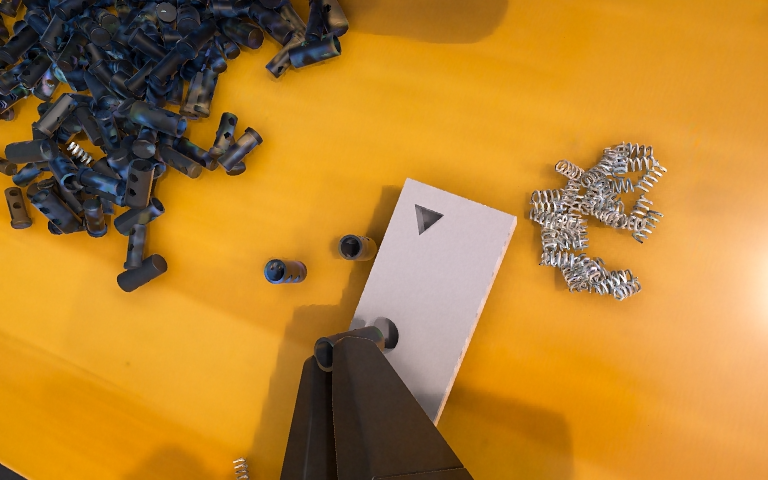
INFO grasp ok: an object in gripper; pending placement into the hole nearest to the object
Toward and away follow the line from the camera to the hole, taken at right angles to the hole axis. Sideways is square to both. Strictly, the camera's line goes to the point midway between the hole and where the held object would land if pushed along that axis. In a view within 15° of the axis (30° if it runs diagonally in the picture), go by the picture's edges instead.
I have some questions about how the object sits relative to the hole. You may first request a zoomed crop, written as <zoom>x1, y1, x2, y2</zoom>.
<zoom>300, 270, 450, 420</zoom>
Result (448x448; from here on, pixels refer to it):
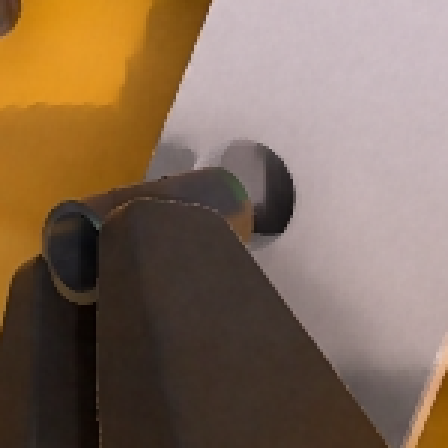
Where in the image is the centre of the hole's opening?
[240, 195]
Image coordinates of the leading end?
[219, 211]
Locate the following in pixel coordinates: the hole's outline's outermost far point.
[193, 220]
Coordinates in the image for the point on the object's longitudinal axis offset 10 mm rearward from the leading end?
[143, 233]
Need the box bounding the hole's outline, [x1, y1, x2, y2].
[187, 139, 294, 251]
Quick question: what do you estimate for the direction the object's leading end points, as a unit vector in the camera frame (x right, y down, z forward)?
[0.63, -0.03, 0.77]
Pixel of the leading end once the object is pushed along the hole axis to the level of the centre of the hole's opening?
[262, 189]
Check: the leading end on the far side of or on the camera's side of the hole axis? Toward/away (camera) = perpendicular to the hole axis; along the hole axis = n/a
camera's side
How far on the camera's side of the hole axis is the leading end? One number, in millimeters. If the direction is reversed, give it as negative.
+2.3
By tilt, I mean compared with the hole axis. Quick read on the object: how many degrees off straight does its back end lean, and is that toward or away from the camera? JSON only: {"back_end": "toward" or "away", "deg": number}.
{"back_end": "away", "deg": 24}
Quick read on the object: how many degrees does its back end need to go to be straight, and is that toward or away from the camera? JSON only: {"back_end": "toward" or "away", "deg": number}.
{"back_end": "toward", "deg": 24}
